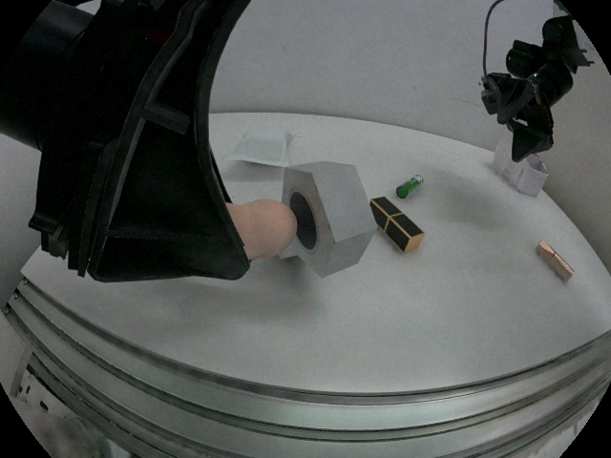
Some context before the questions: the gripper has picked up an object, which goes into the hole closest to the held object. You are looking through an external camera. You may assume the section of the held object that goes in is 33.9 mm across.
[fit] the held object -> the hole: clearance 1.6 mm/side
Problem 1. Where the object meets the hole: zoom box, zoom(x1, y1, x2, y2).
zoom(210, 140, 350, 280)
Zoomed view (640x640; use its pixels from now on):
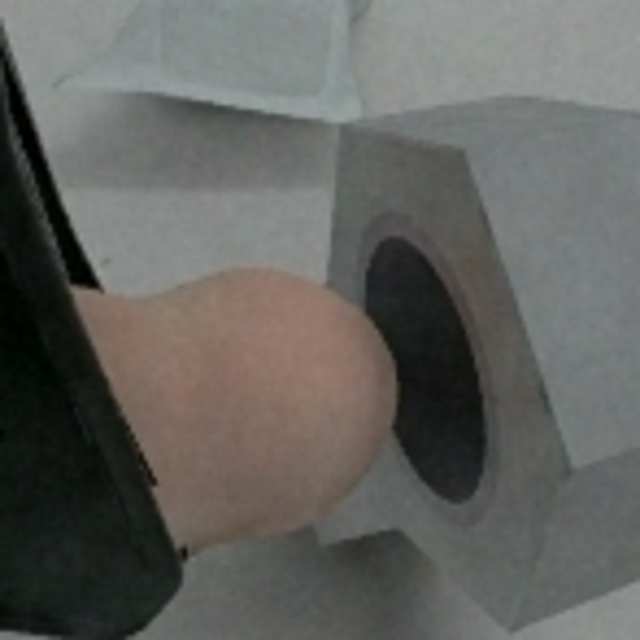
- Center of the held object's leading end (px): (391, 365)
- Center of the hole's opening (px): (419, 371)
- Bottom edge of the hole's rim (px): (455, 504)
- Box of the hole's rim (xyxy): [363, 236, 485, 504]
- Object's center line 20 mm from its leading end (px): (250, 403)
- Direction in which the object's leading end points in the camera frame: [0.90, -0.25, 0.37]
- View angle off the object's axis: 70 degrees
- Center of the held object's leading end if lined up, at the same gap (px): (393, 379)
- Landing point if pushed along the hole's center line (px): (417, 358)

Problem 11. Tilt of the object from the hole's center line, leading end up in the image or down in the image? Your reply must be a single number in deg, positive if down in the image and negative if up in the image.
1

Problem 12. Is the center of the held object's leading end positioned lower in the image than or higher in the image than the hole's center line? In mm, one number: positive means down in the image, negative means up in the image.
-1.8

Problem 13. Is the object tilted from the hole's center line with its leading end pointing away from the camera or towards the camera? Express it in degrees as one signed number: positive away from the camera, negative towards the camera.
0
